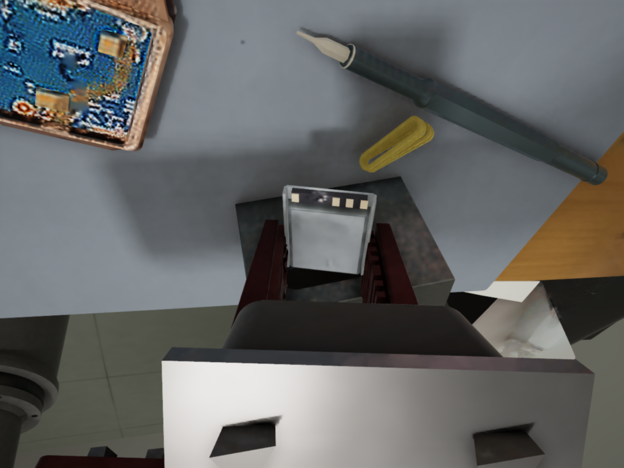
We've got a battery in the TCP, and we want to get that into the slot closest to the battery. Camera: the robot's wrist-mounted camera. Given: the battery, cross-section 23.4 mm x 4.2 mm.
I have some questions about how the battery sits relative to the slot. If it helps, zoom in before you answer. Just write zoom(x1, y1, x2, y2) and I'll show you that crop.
zoom(220, 160, 410, 350)
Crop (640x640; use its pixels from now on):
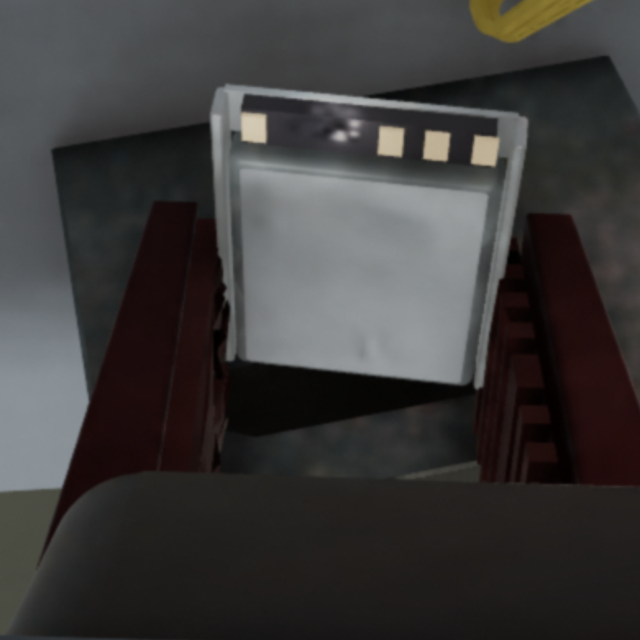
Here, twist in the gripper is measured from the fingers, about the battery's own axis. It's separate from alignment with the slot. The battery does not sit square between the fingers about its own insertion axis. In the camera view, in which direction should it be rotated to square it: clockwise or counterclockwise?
Counterclockwise
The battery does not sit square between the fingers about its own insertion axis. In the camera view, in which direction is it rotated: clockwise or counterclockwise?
Clockwise
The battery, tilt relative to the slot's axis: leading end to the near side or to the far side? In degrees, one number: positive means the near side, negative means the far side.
0
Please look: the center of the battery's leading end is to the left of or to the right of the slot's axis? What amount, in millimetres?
left, 0.3 mm
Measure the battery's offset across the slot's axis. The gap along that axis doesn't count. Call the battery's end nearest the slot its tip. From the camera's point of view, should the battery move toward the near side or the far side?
Toward the far side.
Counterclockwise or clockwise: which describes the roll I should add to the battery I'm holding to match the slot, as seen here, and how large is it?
Counterclockwise, 20°.
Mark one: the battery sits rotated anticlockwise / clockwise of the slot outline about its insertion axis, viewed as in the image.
clockwise
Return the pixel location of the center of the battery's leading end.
(354, 365)
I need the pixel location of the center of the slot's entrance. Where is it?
(357, 380)
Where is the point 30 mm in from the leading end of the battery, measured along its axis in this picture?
(368, 124)
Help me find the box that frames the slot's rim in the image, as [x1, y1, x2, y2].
[208, 320, 509, 443]
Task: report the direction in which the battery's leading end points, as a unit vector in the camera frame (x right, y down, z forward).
[-0.01, 0.65, 0.76]
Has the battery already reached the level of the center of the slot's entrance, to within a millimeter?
no
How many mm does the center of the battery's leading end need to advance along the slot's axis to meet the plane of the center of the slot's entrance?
7.5 mm
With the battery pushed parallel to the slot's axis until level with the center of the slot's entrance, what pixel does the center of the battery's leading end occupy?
(354, 413)
